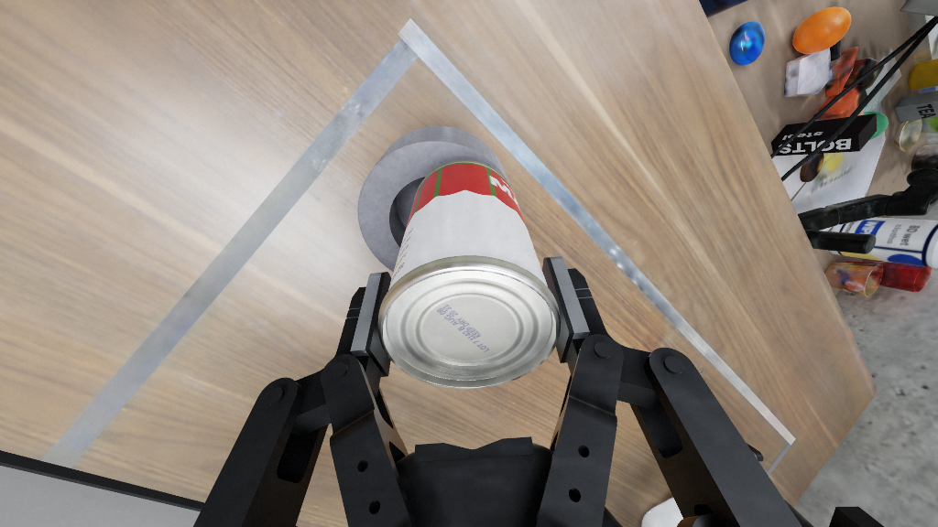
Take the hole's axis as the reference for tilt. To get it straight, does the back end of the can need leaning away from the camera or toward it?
Toward the camera
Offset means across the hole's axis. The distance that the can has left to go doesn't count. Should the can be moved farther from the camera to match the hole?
Yes
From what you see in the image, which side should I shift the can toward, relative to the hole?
The left
